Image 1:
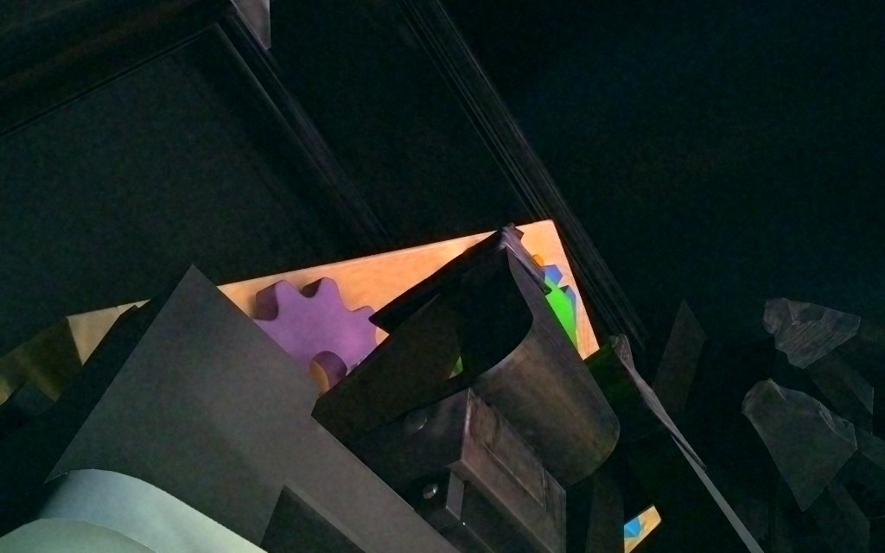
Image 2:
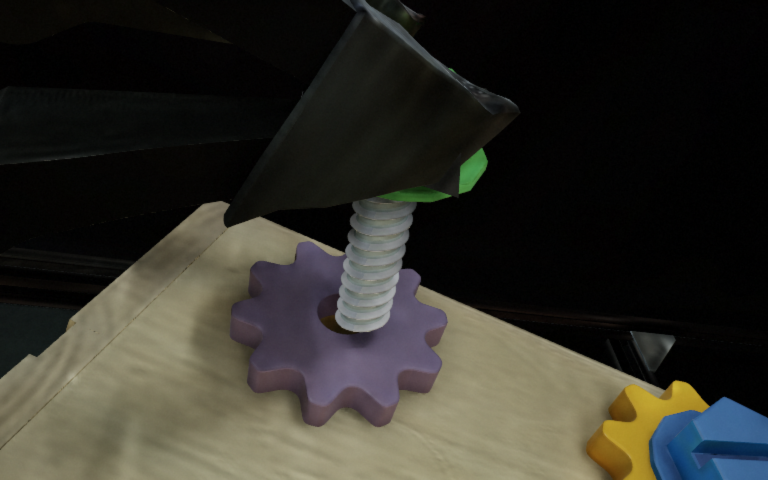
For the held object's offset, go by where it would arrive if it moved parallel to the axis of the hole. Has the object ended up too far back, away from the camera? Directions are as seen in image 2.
No
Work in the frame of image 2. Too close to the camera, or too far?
Too close.
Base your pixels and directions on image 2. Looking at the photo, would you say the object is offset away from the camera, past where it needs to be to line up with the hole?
No
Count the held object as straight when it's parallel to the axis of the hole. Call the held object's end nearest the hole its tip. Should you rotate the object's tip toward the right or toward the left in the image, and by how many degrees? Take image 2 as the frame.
Toward the left, 3°
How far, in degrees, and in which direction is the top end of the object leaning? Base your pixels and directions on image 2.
3° to the left
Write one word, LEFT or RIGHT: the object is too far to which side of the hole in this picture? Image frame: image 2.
RIGHT
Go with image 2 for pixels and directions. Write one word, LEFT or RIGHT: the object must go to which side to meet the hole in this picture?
LEFT
